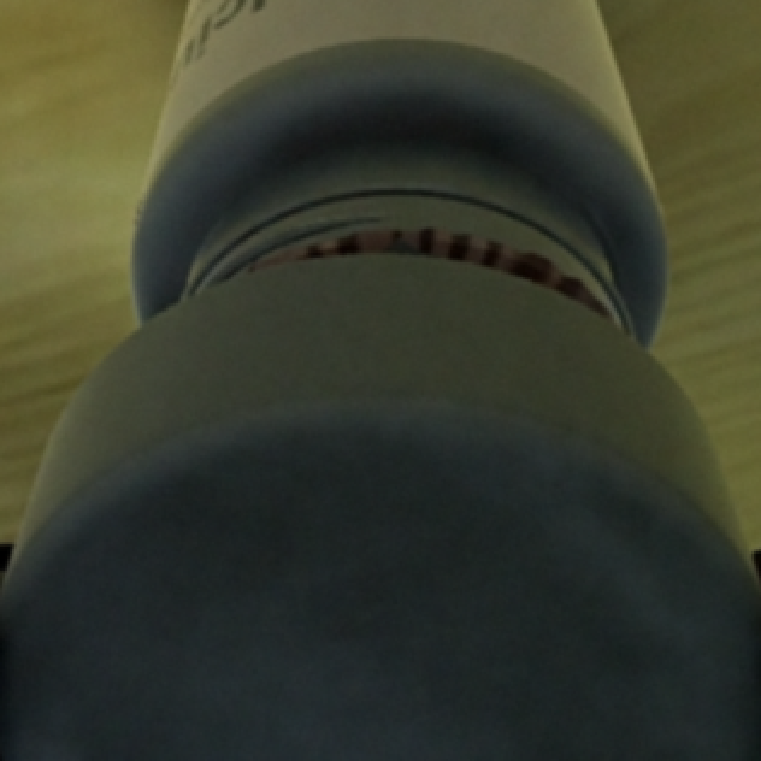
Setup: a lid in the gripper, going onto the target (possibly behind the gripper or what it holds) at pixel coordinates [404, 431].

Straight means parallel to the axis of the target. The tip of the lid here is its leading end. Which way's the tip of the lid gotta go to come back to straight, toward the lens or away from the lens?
Toward
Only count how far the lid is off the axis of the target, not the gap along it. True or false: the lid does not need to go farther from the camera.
False
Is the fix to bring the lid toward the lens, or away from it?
Away from the lens, 2 mm.
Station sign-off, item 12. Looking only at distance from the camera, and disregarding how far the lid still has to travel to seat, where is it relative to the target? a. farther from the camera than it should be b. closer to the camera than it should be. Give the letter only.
b
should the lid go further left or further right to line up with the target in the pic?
further right
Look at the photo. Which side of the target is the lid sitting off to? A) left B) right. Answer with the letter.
A
